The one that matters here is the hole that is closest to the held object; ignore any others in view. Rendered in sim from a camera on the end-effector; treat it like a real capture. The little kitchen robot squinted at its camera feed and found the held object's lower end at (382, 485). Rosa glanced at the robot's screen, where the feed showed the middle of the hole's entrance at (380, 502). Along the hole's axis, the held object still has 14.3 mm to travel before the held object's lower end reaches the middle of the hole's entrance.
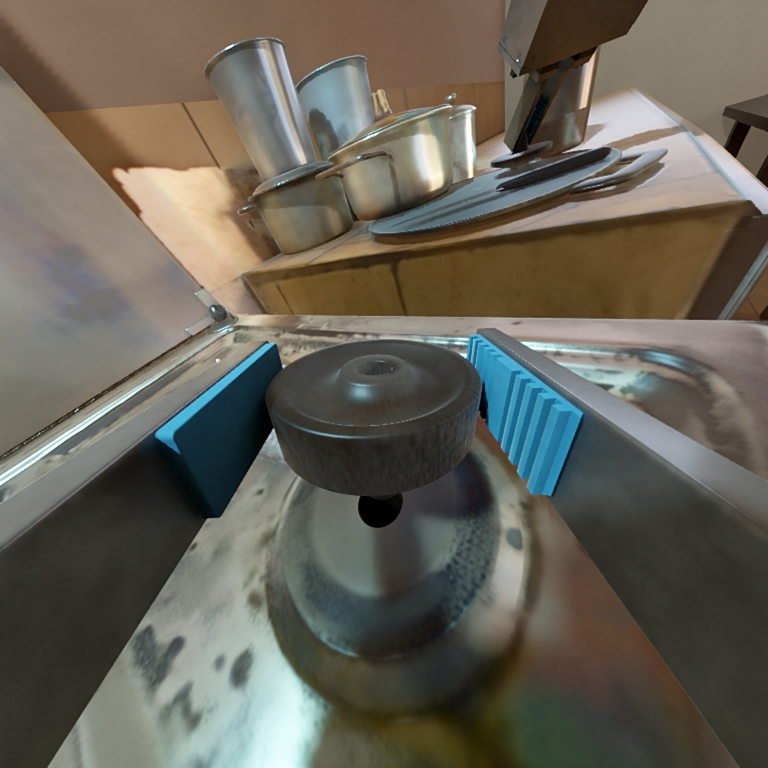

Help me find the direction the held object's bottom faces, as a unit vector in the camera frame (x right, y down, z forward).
[0.05, 0.88, 0.47]
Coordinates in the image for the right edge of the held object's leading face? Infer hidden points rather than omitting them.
(400, 485)
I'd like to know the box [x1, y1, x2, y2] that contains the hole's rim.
[357, 479, 402, 528]
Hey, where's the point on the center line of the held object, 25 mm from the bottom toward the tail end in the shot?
(378, 438)
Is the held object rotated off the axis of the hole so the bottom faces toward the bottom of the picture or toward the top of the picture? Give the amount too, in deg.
13° down
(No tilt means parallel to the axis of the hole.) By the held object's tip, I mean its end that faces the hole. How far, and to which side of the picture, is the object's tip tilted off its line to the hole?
13° to the left
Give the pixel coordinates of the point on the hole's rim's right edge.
(402, 499)
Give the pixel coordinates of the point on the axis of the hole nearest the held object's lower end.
(369, 487)
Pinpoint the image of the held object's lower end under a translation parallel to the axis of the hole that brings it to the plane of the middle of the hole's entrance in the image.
(391, 499)
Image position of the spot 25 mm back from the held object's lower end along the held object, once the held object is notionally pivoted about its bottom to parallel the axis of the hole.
(361, 452)
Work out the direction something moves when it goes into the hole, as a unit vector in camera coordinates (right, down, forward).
[0.28, 0.72, 0.64]
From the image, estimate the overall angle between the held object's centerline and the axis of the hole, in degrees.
19
